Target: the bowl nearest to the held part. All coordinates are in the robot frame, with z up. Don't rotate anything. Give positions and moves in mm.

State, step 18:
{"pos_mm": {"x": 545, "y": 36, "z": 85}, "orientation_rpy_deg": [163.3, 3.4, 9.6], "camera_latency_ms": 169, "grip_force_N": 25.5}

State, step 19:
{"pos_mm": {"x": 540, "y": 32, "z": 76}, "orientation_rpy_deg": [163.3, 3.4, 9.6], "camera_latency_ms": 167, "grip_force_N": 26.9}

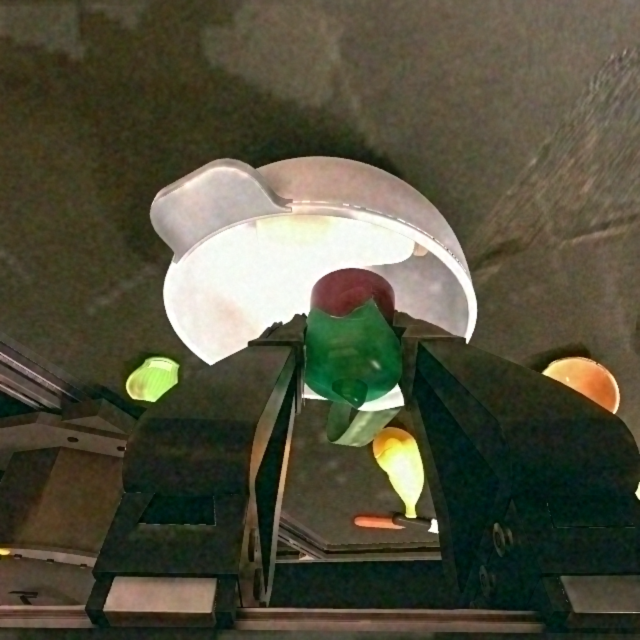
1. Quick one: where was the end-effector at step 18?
{"x": 545, "y": 36, "z": 85}
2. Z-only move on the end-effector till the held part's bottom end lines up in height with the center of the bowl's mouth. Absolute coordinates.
{"x": 540, "y": 32, "z": 64}
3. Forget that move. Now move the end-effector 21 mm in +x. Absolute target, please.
{"x": 561, "y": 32, "z": 76}
